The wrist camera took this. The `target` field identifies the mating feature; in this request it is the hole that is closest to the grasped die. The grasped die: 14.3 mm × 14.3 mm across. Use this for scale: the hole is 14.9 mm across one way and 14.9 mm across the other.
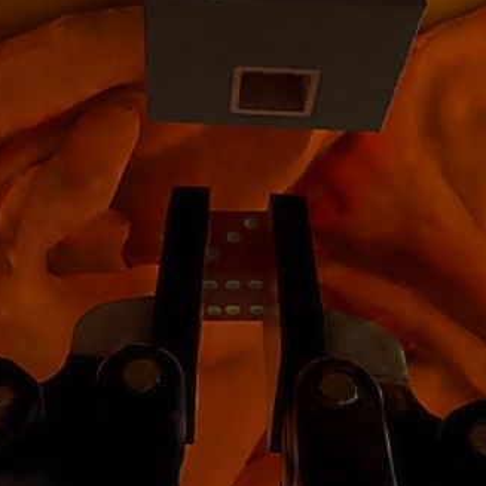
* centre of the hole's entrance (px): [273, 92]
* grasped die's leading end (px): [234, 234]
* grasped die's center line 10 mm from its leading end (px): [233, 278]
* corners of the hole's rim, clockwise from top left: [241, 71], [312, 74], [303, 112], [237, 109]
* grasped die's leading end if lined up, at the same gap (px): [277, 242]
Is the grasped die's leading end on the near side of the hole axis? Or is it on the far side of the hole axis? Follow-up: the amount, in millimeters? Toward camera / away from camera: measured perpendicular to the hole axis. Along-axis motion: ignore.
near side, 3 mm
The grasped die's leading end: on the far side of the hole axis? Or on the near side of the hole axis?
near side
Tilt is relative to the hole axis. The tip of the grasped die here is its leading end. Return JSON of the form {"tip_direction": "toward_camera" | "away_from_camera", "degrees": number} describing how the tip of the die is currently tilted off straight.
{"tip_direction": "away_from_camera", "degrees": 15}
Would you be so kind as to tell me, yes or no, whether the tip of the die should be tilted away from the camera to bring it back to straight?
No
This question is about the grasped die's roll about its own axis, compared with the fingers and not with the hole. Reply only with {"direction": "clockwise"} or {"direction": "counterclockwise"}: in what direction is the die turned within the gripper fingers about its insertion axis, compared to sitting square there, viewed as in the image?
{"direction": "counterclockwise"}
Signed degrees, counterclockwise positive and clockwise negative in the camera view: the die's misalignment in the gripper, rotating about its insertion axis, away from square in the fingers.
6°
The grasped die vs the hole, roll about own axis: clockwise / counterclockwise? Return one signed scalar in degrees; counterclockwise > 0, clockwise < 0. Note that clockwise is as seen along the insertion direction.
+6
